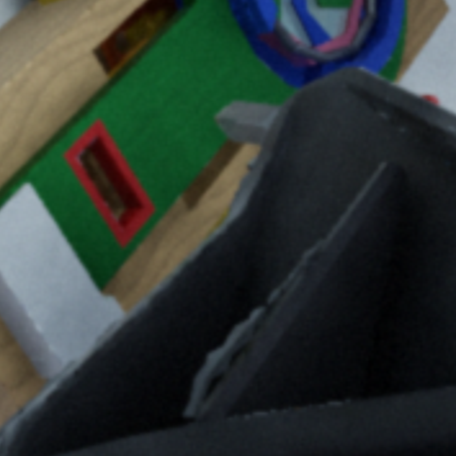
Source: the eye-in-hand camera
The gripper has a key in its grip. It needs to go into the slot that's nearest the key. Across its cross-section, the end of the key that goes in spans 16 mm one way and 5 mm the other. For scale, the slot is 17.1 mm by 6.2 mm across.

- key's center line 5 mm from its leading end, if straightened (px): [259, 140]
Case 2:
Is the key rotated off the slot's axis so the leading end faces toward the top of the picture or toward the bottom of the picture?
up
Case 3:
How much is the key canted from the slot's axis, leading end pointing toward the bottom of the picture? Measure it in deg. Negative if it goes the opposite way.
-9.6
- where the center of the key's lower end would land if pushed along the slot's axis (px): [99, 161]
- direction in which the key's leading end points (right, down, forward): [-0.49, 0.05, 0.87]
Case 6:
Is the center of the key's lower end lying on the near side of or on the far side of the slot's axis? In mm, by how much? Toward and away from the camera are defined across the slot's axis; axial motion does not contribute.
near side, 2 mm
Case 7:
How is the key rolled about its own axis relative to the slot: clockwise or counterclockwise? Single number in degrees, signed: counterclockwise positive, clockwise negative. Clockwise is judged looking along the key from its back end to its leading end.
3.2
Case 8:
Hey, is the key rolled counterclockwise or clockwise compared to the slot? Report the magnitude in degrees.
counterclockwise, 3.2 deg
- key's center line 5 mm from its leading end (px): [254, 145]
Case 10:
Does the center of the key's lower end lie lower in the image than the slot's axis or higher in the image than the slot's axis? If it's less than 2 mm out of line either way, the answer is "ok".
higher
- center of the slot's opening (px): [110, 182]
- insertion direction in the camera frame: [-0.68, 0.22, 0.71]
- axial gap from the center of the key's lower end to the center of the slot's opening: 37 mm
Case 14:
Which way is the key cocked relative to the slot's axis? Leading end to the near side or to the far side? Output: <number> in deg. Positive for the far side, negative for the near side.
14.4
